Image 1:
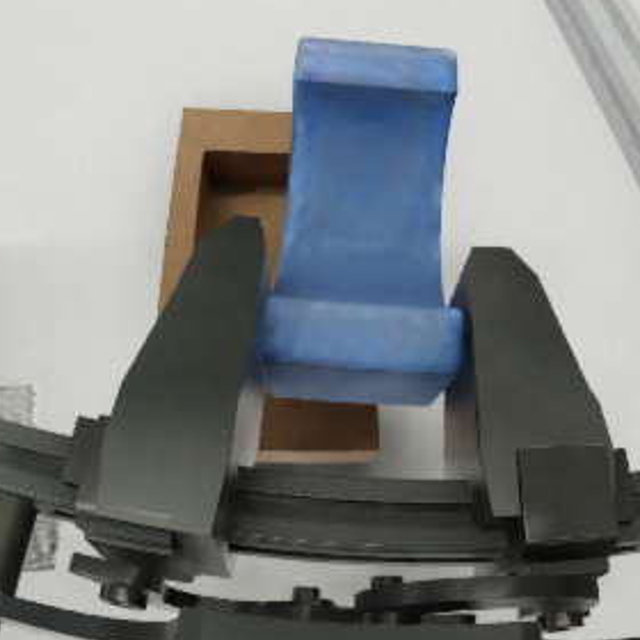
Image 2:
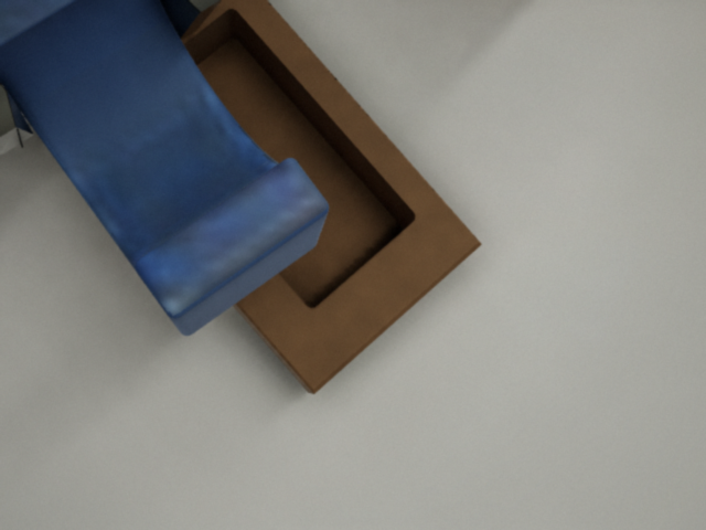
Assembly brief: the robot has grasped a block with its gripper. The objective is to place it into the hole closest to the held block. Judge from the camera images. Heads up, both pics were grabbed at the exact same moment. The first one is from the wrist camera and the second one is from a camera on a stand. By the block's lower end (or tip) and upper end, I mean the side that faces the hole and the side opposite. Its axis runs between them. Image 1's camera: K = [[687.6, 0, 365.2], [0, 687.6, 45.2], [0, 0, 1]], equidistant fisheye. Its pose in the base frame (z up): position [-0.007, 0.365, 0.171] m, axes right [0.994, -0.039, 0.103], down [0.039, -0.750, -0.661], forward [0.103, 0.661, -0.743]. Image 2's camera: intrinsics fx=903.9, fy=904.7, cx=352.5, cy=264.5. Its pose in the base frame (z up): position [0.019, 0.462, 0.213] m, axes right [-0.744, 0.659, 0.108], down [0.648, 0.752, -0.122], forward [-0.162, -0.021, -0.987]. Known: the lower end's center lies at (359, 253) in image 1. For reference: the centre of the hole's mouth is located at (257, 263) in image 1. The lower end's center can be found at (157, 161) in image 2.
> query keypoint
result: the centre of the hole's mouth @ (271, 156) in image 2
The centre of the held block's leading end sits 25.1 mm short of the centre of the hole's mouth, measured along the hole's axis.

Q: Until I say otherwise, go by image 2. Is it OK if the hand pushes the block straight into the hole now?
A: No. Swing the block's upper end 3° down in the image, pivoting on its lower end. Turn it 5° counterclockwise, as seen from its upper end. Move the block 21.2 mm right and 7.7 mm up in the image. Then slide it straight in.
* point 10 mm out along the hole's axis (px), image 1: (256, 245)
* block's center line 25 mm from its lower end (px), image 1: (368, 198)
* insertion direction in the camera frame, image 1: [-0.10, 0.66, 0.74]
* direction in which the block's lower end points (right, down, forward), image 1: [-0.07, 0.63, 0.78]
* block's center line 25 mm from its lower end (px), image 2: (141, 114)
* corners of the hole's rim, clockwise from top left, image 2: (121, 93), (232, 6), (418, 217), (311, 310)
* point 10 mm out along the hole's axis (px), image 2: (272, 144)
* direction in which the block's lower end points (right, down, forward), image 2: [-0.11, 0.18, 0.98]
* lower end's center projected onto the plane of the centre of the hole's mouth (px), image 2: (170, 189)
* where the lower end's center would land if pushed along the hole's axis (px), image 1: (349, 297)
